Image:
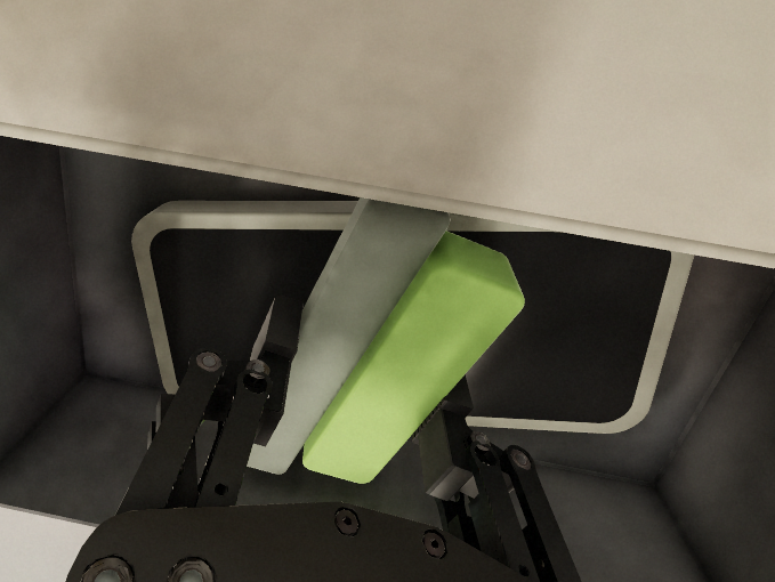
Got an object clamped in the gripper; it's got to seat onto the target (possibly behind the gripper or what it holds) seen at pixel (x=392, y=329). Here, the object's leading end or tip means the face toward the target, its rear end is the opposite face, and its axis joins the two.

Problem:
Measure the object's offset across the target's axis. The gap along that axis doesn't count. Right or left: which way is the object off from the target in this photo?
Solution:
It's off to the left.
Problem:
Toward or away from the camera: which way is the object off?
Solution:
Toward the camera
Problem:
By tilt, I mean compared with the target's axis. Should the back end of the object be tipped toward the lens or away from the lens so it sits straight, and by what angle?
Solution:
Toward the lens, 11°
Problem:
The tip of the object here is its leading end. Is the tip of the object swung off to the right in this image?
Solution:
No.
